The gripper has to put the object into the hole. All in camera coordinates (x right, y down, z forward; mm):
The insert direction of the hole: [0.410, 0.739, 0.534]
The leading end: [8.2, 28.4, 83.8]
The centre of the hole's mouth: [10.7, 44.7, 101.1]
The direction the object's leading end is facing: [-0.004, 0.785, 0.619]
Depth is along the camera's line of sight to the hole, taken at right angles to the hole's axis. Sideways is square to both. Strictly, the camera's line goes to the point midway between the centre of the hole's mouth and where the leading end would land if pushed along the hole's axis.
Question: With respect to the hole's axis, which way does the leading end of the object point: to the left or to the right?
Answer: left
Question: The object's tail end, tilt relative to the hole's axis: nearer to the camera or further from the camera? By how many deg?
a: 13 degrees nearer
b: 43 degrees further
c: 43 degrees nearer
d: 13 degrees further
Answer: a
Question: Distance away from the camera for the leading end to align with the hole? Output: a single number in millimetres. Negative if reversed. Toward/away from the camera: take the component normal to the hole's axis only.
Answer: 7.2
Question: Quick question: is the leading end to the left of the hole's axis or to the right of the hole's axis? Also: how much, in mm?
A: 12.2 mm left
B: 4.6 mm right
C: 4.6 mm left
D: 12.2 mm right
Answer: B
